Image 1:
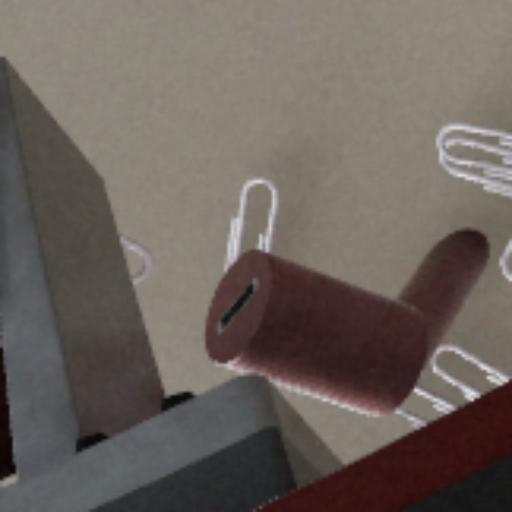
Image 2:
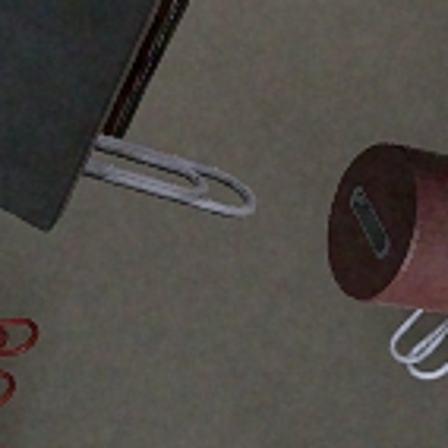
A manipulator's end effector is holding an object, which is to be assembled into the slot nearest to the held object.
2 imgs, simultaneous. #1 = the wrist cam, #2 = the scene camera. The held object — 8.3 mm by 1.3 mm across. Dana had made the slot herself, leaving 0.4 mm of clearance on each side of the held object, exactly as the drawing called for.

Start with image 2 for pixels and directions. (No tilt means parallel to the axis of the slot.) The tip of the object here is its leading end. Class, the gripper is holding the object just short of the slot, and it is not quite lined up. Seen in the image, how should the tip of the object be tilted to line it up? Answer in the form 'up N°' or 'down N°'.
up 6.1°
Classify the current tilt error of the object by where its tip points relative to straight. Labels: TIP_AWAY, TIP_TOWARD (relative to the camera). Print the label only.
TIP_TOWARD
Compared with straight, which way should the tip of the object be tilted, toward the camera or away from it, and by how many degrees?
Away from the camera, 3.8°
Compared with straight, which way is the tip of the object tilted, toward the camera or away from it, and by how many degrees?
Toward the camera, 3.8°
